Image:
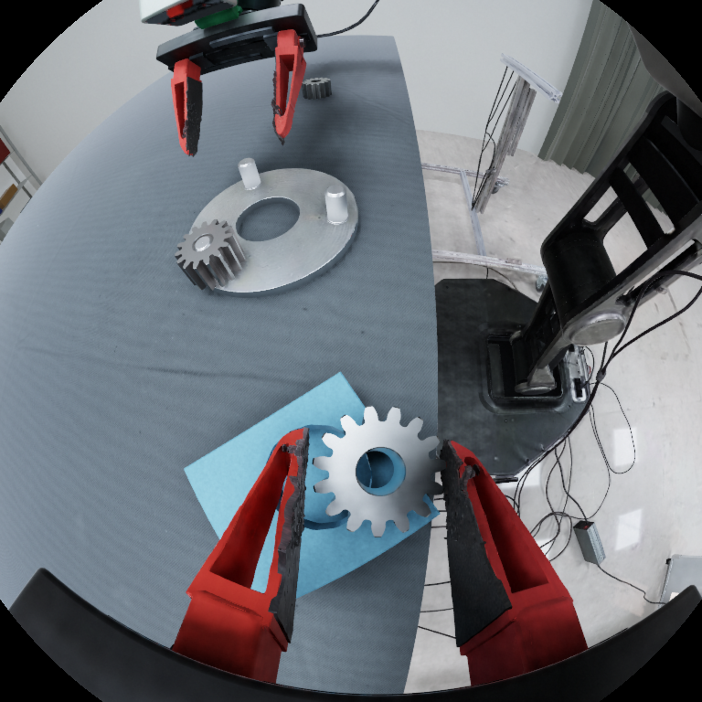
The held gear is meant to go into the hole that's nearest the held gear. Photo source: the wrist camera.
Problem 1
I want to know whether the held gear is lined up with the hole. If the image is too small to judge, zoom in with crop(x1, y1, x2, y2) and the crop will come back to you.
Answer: crop(200, 300, 580, 680)
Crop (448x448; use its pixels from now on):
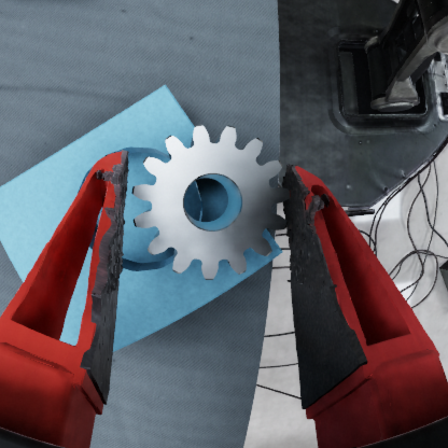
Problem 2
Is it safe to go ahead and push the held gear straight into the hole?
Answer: No. Move the held gear 23.0 mm left and 3.5 mm toward the bottom of the picture. Then push it straight in.
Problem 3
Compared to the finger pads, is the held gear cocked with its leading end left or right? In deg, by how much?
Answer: 0 degrees
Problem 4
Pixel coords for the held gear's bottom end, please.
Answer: (205, 200)
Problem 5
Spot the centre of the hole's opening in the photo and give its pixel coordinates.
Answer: (137, 209)
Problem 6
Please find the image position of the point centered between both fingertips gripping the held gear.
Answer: (211, 169)
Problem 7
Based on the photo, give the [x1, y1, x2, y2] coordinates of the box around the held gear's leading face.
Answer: [142, 138, 268, 260]
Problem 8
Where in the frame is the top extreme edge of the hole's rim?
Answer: (138, 146)
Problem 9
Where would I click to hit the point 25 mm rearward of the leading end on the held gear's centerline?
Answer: (212, 202)
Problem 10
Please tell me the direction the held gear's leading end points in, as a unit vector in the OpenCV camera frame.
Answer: [0.01, 0.37, 0.93]
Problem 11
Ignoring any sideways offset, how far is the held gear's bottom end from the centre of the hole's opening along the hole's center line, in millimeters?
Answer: Hard to tell from nearly end-on: roughly 0 to 8 mm. A side view would settle it.
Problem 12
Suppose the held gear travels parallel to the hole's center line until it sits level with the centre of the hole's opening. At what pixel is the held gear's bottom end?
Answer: (205, 199)
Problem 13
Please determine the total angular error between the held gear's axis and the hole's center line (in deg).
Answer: 2 degrees
